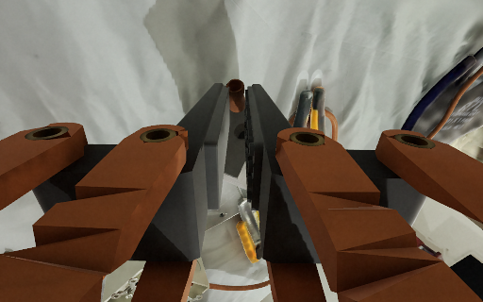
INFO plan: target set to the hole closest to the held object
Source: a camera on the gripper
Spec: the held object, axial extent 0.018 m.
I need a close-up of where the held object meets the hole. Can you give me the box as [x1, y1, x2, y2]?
[180, 50, 280, 150]
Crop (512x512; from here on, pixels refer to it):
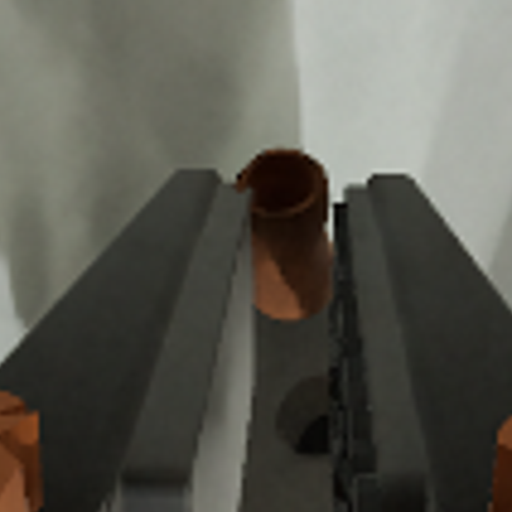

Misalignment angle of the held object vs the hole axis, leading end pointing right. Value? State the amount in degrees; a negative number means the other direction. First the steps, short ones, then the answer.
Leading end at (296, 290)
10 mm back along its center line: (288, 232)
If it were straight, that would be at (275, 233)
The difference has a component of 12.3 px right
At about 10.62 px/mm, that's 12.3 / 10.62 = 1.2 mm
Its tail end leans asin(1.2 / 10) = 7° that way, so its leading end points left
Answer: -7

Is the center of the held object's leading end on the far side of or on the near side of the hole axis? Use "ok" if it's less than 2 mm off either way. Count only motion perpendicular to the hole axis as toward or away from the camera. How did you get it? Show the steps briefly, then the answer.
Leading end at (296, 290), hole at (322, 414)
Gap along the axis ≈ 22.0 mm
Pushed straight in, it lands at (332, 387)
Its miss has a component of 21.6 px to the far side
Scale that way ≈ 7.38 px/mm
Offset = 21.6 / 7.38 = 2.9 mm
Answer: Far side

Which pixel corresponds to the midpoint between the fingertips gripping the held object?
(291, 294)

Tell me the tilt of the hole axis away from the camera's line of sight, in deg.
28°

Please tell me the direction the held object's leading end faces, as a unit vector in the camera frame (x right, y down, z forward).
[0.06, 0.36, 0.93]
